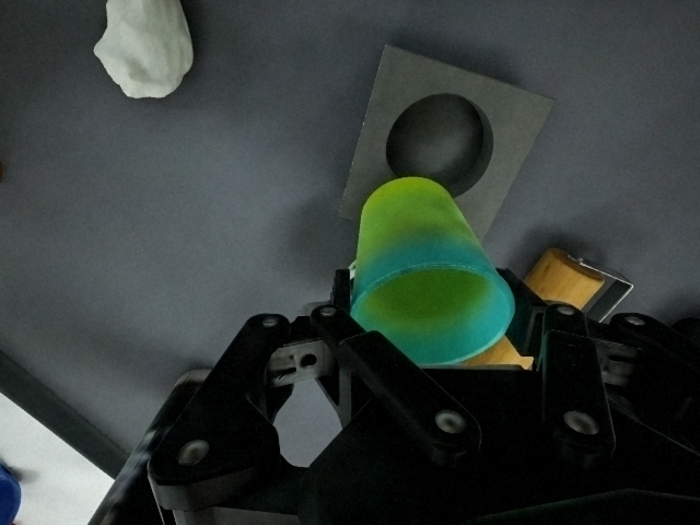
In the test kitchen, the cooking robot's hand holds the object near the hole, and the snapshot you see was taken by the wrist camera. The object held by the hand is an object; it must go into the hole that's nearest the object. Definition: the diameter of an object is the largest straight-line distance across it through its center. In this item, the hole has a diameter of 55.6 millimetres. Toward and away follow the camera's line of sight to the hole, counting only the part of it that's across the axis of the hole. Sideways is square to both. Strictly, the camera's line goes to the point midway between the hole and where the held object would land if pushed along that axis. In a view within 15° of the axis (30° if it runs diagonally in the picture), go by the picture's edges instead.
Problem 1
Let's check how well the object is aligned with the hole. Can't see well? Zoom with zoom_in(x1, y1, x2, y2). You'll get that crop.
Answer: zoom_in(210, 10, 570, 370)
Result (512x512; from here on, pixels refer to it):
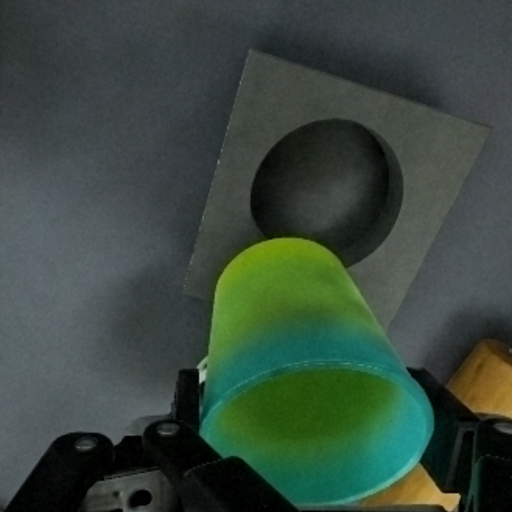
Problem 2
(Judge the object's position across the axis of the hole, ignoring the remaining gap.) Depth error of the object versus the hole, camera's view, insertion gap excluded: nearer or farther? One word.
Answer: farther
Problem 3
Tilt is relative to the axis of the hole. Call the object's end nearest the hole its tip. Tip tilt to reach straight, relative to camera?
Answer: 13° away from the camera.
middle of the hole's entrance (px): (325,201)
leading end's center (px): (280,294)
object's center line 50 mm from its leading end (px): (299,384)
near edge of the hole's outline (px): (301,126)
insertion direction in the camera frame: [0.07, -0.49, 0.87]
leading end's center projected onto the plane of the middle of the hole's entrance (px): (279,287)
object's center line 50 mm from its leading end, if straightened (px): (291,355)
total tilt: 13 deg
